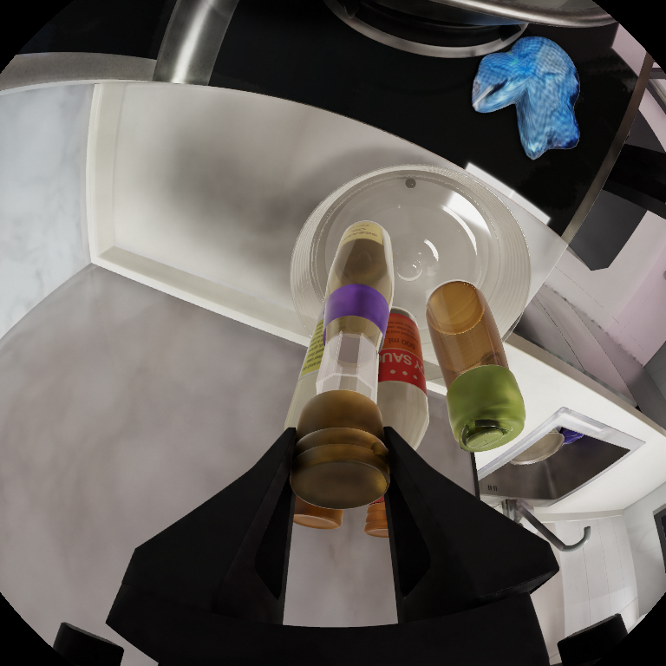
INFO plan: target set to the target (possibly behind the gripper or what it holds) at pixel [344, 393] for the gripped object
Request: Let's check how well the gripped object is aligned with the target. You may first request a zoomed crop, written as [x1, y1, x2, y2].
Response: [210, 360, 400, 550]
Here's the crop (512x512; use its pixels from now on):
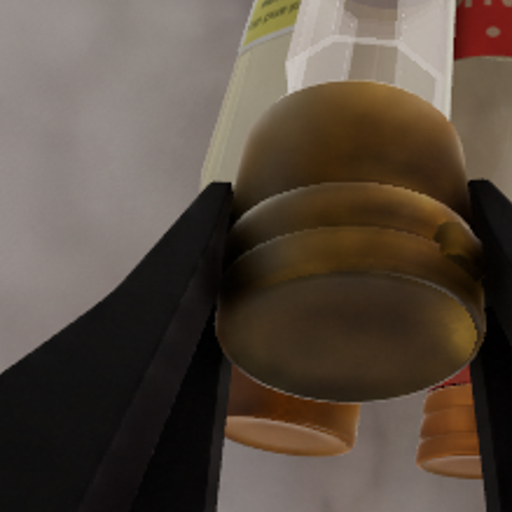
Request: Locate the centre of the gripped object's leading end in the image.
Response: (351, 163)
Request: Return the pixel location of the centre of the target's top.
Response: (364, 91)
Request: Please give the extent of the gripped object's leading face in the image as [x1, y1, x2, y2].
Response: [241, 76, 463, 234]
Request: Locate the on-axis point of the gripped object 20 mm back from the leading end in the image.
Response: (350, 265)
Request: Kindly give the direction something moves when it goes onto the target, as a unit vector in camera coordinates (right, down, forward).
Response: [0.14, -0.61, 0.78]
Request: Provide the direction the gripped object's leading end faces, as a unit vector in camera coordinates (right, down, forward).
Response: [0.02, -0.46, 0.89]
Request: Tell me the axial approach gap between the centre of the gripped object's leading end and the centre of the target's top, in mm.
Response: 17.3
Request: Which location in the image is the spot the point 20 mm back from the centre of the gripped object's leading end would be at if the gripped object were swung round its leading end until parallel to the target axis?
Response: (332, 278)
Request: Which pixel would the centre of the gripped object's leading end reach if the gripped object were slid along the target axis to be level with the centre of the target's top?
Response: (365, 79)
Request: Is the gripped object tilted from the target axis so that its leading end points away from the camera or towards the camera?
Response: Away
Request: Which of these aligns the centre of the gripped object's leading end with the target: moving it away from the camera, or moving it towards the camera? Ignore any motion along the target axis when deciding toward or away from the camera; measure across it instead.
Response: Away
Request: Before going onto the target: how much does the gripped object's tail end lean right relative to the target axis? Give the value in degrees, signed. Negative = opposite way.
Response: 6.0
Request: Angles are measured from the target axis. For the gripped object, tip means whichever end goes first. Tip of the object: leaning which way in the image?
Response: Left
